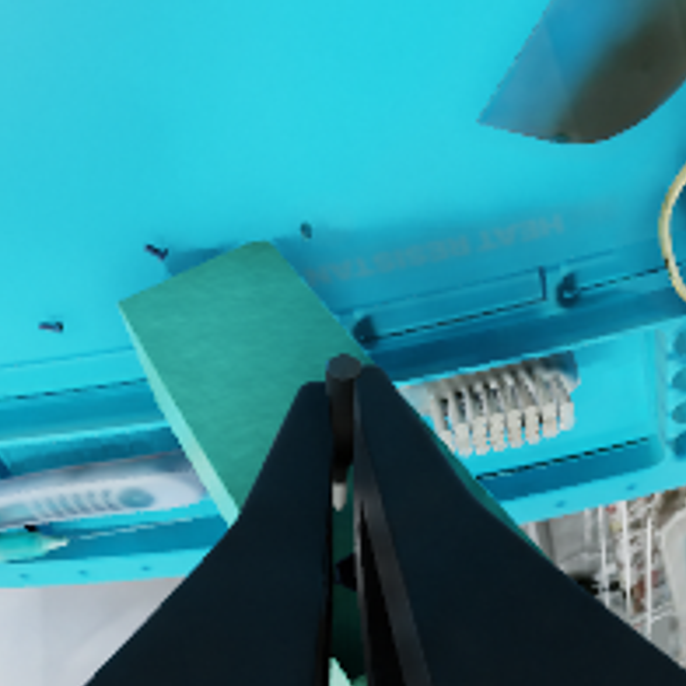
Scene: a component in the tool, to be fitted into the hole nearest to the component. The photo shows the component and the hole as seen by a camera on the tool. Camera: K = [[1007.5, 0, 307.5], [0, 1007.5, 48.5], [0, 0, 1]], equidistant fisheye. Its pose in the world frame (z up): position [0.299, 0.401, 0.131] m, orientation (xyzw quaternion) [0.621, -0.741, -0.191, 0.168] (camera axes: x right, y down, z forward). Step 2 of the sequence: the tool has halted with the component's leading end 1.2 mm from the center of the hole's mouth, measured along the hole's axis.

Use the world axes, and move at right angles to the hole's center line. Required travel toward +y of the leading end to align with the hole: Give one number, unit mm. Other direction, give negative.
-1.4
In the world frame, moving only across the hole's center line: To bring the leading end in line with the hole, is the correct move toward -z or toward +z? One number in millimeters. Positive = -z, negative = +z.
-9.2
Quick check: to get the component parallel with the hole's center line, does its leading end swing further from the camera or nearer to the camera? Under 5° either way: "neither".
neither
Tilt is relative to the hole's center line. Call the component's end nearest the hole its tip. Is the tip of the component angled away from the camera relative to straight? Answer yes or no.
yes
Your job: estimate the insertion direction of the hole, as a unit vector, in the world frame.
[-1.00, 0.00, 0.00]
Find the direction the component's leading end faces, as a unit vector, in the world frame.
[-0.99, 0.17, -0.01]
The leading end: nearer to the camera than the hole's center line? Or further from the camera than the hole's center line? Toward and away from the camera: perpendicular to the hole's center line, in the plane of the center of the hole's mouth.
further
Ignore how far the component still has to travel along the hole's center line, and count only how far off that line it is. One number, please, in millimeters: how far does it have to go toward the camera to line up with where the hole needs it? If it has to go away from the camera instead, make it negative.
+9.3 mm
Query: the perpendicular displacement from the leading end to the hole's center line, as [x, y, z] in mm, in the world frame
[0.0, -1.4, 9.2]
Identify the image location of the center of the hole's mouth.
[354, 571]
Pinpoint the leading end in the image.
[339, 507]
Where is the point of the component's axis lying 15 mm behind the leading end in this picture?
[341, 436]
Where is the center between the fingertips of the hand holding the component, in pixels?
[340, 414]
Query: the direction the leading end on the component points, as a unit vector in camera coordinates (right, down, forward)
[0.00, 0.86, 0.50]
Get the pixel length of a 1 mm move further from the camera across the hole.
6.8
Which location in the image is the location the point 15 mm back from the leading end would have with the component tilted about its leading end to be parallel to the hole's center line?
[319, 436]
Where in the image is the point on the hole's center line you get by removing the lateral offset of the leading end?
[353, 566]
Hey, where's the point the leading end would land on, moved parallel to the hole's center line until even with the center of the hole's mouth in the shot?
[340, 512]
